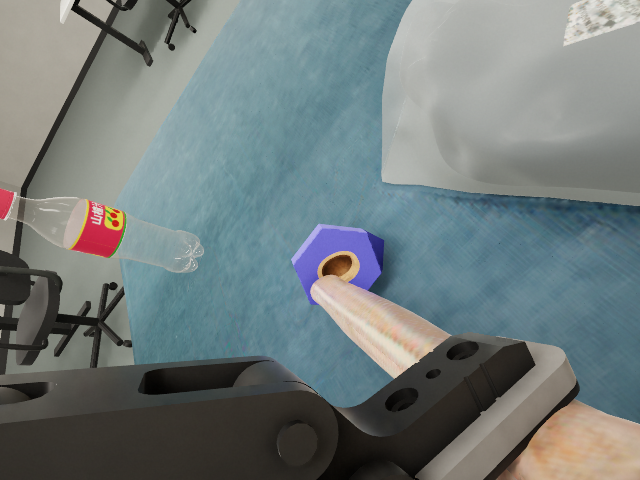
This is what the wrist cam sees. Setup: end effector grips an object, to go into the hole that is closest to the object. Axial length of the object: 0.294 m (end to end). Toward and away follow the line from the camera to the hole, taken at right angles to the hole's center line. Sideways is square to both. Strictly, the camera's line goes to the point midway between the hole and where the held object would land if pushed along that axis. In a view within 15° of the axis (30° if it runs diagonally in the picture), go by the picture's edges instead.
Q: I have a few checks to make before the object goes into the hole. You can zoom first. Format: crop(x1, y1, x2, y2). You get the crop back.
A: crop(260, 220, 430, 390)
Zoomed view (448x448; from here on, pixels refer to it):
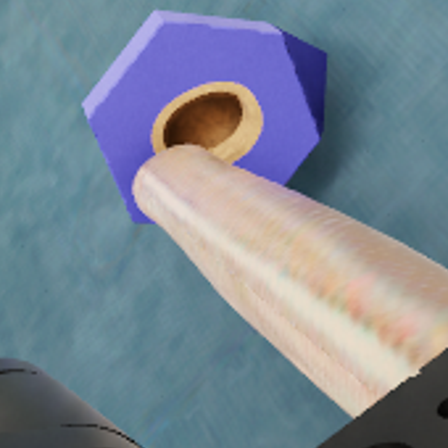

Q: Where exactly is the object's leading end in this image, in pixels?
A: x=175, y=181

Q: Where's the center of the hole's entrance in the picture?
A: x=207, y=129

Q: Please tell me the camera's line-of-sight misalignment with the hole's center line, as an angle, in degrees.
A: 22

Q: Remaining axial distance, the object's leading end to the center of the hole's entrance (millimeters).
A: 4.1 mm

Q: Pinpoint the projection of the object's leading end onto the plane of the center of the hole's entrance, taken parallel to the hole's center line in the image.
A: x=173, y=177

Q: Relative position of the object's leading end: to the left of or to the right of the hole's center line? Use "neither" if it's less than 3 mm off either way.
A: Left

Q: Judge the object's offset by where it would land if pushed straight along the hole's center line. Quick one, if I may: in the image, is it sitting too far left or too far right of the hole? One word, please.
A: left

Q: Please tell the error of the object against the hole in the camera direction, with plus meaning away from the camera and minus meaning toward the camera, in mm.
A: +7.6 mm

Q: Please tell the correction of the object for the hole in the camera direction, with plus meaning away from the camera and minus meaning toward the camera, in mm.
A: -7.6 mm

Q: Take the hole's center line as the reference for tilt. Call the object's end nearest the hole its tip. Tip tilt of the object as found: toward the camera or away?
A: As found, the tip is tilted 12° away from the camera.

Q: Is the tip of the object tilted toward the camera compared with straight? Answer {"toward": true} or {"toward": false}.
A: {"toward": false}
